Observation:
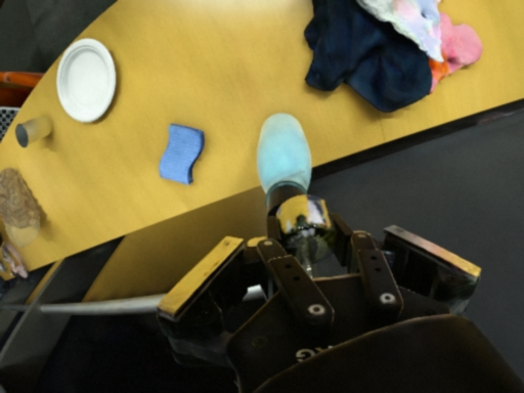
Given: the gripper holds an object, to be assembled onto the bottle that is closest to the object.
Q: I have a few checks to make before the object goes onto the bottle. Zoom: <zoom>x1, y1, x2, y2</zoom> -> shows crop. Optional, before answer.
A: <zoom>240, 130, 360, 250</zoom>
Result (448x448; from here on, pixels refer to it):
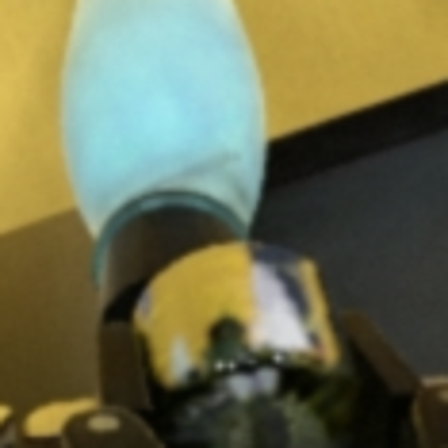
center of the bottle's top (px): [178, 340]
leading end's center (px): [234, 323]
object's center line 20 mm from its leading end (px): [248, 399]
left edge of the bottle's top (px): [96, 349]
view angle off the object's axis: 42.6°
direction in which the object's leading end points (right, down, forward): [0.00, -0.60, 0.80]
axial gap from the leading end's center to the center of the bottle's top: 10 mm
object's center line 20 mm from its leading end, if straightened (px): [244, 389]
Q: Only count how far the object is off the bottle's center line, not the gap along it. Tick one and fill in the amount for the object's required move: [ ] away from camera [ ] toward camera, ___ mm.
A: Away from camera, 10 mm
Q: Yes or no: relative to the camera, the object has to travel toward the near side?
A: No
